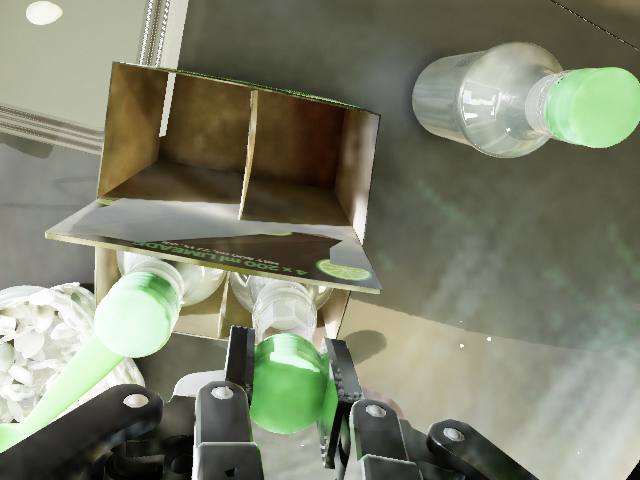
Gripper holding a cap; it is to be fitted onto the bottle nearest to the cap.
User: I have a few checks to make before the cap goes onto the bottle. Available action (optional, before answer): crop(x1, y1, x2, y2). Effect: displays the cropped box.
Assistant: crop(200, 280, 340, 420)
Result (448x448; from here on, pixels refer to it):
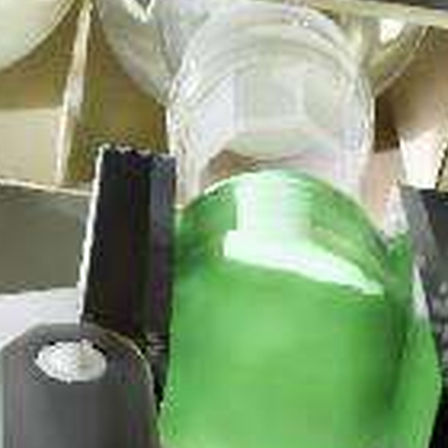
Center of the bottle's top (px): (273, 196)
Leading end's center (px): (269, 285)
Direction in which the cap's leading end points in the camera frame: [-0.11, -0.21, 0.97]
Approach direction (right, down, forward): [-0.08, -0.29, 0.95]
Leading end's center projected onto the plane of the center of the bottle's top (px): (267, 214)
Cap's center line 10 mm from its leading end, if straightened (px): (271, 341)
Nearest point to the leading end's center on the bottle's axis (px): (275, 266)
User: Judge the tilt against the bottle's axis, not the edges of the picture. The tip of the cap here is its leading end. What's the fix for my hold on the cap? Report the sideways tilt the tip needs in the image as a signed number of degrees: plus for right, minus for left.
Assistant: 2°
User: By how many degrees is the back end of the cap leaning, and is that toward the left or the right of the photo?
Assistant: 2°, toward the right.
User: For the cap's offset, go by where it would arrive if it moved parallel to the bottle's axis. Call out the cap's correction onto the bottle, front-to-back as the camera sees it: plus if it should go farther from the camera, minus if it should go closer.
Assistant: -2.2 mm
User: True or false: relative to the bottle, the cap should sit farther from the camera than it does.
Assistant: False
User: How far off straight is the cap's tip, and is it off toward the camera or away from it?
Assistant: 5°, away from the camera
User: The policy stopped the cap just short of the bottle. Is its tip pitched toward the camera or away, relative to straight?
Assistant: Its tip is pitched away from the camera.
